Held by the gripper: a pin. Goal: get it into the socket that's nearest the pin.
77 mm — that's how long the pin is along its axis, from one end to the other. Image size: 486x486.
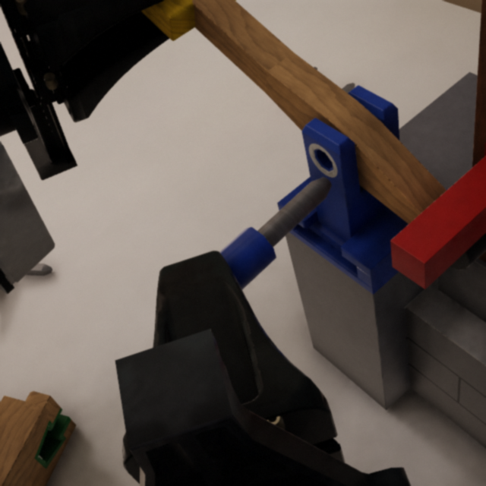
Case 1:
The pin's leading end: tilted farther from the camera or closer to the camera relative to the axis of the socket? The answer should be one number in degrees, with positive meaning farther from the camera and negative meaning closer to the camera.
0.7
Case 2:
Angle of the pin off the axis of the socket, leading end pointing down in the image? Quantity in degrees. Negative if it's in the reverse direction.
-3.2
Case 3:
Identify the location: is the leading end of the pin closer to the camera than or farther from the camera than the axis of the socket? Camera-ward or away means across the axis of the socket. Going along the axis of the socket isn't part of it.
closer
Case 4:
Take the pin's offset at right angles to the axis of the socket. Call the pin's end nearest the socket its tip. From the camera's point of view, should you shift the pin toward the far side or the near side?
The far side
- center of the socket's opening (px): [323, 160]
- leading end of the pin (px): [327, 181]
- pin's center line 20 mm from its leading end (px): [289, 216]
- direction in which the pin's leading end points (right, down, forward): [0.71, -0.65, 0.29]
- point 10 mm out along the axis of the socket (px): [303, 176]
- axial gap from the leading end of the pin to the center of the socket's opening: 5.2 mm
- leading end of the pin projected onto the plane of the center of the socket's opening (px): [337, 173]
